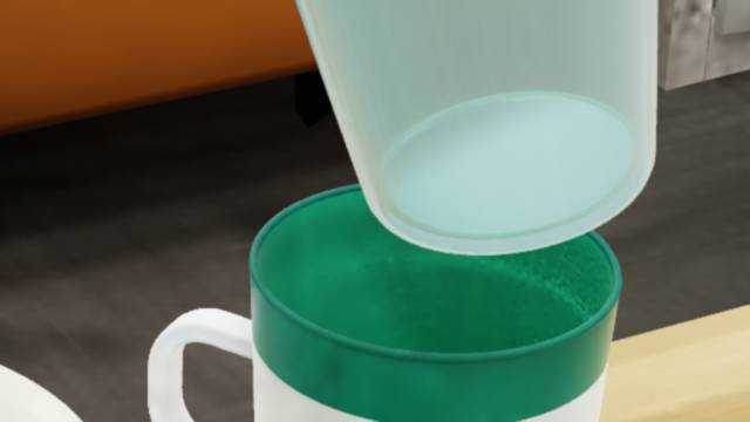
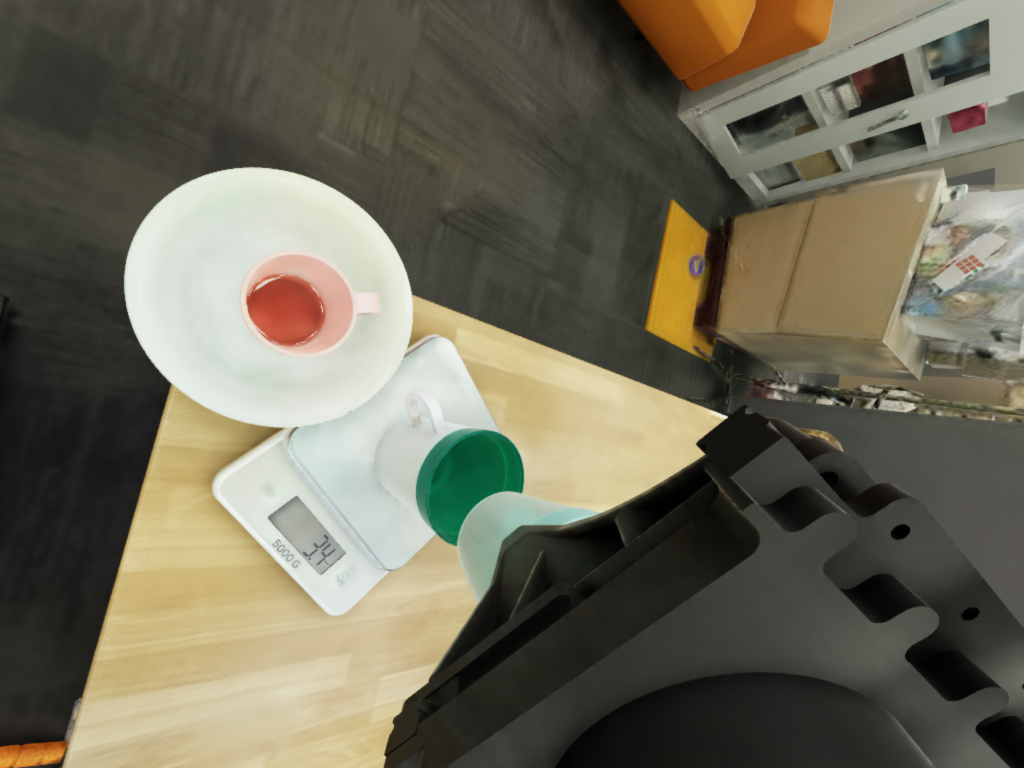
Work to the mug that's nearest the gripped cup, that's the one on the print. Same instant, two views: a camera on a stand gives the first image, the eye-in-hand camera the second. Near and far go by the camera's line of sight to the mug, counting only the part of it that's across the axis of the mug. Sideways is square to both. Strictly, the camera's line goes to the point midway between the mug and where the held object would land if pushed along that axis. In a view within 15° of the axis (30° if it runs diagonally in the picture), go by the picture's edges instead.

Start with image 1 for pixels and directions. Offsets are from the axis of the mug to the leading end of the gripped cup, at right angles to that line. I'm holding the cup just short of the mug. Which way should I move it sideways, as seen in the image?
Left.
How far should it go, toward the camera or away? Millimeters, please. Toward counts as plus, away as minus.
-17 mm
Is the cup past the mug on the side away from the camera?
No
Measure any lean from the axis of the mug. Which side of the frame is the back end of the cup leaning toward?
Left
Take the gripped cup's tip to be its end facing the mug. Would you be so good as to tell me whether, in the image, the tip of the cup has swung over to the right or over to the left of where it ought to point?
It has swung 11.7° over to the right.
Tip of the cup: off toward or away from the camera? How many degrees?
Away, 6.6°
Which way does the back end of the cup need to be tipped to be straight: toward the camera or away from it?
The back end needs to be tipped away from the camera.
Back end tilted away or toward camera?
toward
